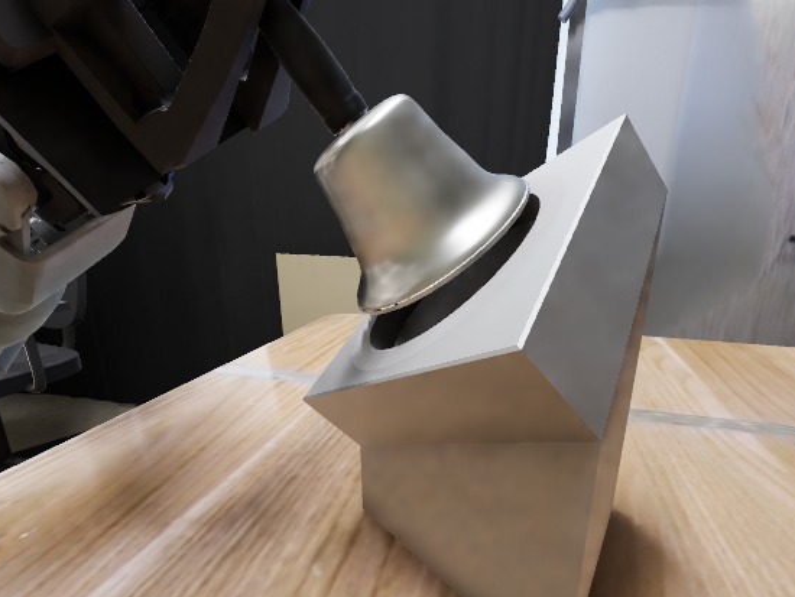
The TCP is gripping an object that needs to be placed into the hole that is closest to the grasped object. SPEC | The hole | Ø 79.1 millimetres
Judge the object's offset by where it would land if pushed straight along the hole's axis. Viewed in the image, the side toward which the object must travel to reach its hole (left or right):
Left

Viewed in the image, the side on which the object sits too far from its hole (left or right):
Right

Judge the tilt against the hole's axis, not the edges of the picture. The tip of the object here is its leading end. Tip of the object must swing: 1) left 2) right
2

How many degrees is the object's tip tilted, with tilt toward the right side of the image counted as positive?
-5.1°

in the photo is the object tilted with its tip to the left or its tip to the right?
left

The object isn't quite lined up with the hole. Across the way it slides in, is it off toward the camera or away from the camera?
away

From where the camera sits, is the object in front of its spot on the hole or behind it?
behind

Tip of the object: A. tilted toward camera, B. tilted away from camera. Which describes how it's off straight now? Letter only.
B

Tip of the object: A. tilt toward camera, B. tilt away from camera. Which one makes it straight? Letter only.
A

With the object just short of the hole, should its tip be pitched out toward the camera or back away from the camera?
Out toward the camera
